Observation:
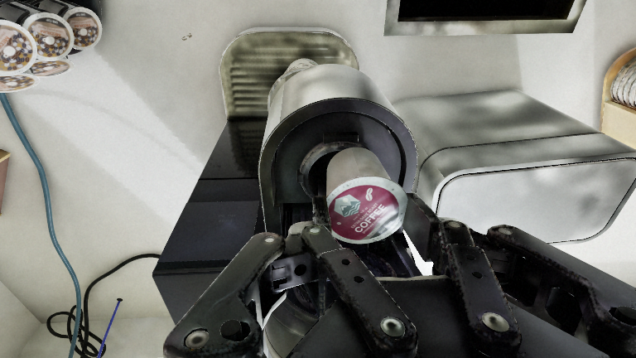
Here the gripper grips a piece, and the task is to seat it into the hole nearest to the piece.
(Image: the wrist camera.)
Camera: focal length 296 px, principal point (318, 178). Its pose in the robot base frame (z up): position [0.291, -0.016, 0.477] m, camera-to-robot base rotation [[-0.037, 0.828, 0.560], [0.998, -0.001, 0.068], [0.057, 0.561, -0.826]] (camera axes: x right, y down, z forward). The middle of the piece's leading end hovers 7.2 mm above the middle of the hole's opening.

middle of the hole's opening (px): (339, 178)
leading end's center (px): (353, 170)
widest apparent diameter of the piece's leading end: 54 px
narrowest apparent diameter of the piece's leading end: 45 px
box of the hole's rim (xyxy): [308, 150, 370, 202]
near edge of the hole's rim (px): (332, 151)
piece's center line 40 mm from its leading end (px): (363, 207)
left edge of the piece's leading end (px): (327, 176)
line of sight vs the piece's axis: 33.8°
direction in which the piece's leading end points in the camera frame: [-0.05, -0.56, 0.83]
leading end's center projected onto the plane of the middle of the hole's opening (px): (351, 165)
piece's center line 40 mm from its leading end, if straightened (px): (364, 207)
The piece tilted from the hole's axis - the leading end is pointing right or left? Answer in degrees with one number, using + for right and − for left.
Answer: 0.5
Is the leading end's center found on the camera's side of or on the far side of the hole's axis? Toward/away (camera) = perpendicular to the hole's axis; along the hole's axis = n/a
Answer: camera's side
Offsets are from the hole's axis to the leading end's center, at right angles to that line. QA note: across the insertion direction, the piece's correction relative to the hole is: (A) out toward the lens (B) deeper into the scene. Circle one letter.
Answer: B
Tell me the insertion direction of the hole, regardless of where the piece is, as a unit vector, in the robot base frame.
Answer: [0.00, 0.00, -1.00]
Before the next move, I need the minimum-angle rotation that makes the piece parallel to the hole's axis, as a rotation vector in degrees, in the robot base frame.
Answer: [-1, 0, 0]
